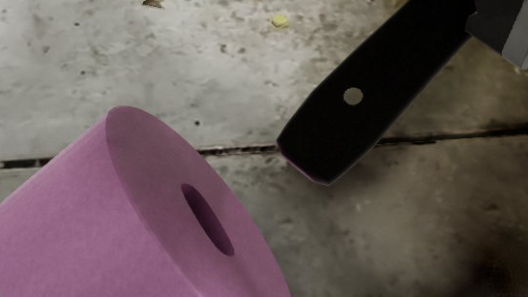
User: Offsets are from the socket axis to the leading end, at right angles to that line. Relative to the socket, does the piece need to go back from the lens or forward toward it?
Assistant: Back from the lens, 3 mm.

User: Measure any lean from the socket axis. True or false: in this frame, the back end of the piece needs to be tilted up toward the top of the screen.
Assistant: False

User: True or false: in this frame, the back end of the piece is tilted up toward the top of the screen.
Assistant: True

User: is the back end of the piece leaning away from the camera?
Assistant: yes

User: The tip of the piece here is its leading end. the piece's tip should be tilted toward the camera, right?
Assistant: no

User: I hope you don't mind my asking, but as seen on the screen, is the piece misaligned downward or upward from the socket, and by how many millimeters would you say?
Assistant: Downward, 2 mm
